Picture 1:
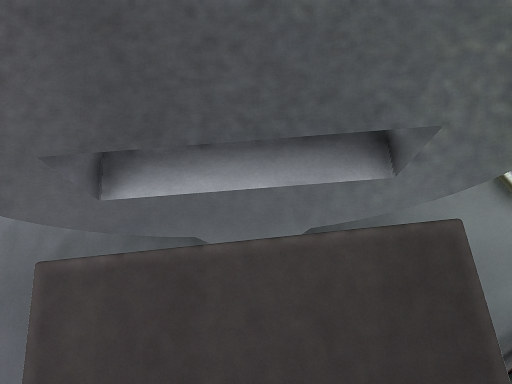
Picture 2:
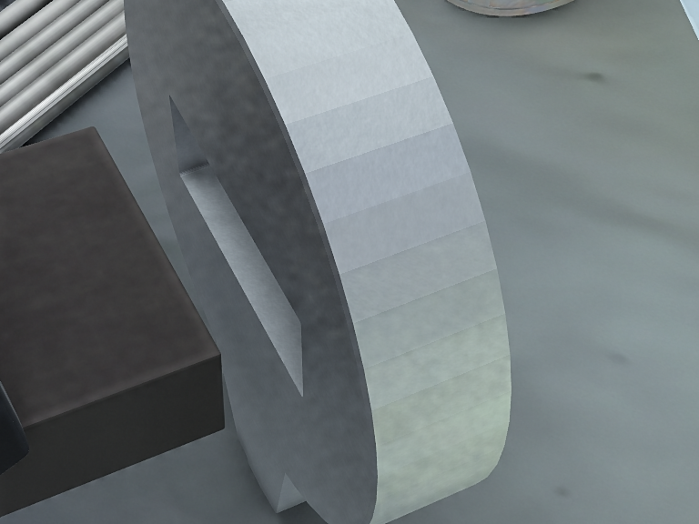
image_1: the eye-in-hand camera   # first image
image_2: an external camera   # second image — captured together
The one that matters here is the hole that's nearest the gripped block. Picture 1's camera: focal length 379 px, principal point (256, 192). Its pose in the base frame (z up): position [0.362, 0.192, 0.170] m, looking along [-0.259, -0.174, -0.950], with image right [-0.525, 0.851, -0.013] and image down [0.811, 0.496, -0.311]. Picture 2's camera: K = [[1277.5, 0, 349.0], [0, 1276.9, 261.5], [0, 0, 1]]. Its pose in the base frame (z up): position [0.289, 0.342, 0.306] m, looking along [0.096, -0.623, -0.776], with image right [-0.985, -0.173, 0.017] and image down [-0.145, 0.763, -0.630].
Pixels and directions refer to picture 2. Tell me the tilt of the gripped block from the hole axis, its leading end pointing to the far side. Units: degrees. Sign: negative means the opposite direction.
+3
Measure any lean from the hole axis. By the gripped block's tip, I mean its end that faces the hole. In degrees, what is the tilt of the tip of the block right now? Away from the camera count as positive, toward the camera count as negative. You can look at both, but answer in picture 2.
+3°
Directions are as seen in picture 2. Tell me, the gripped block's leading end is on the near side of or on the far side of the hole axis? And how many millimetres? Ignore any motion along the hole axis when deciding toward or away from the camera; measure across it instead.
Far side, 0.4 mm
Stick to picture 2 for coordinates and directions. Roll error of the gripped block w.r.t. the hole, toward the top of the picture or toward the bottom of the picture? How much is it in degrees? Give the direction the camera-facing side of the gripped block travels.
Up, 1 degree
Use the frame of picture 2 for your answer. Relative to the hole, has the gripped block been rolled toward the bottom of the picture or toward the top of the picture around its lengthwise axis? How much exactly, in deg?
Up, 1 degree
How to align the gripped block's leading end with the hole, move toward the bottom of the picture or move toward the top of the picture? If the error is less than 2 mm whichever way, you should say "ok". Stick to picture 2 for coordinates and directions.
ok
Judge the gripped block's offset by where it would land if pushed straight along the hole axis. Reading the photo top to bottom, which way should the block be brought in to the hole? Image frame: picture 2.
Toward the top
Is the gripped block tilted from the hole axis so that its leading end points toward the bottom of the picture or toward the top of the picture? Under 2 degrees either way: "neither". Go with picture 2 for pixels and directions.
neither
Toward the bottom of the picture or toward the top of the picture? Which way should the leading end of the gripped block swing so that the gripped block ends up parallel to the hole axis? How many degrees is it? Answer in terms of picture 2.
0 degrees
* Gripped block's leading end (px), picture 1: (251, 254)
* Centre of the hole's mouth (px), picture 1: (244, 169)
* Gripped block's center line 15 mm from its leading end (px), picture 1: (259, 338)
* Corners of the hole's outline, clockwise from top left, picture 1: (36, 157), (443, 125), (395, 177), (99, 200)
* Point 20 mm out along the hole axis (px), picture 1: (250, 268)
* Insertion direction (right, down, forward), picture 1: [-0.07, -0.95, 0.31]
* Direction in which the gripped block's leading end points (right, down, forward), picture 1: [-0.09, -0.93, 0.35]
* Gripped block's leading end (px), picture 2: (157, 270)
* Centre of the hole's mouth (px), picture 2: (233, 240)
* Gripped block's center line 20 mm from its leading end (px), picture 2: (65, 302)
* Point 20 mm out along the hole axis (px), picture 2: (144, 272)
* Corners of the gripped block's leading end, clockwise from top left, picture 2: (94, 123), (222, 353), (226, 429), (106, 204)
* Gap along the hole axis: 17.1 mm
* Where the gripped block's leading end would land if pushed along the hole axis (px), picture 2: (234, 243)
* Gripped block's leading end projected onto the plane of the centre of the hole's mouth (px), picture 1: (245, 170)
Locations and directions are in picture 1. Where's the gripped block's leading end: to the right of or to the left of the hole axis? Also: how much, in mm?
Right, 0.3 mm
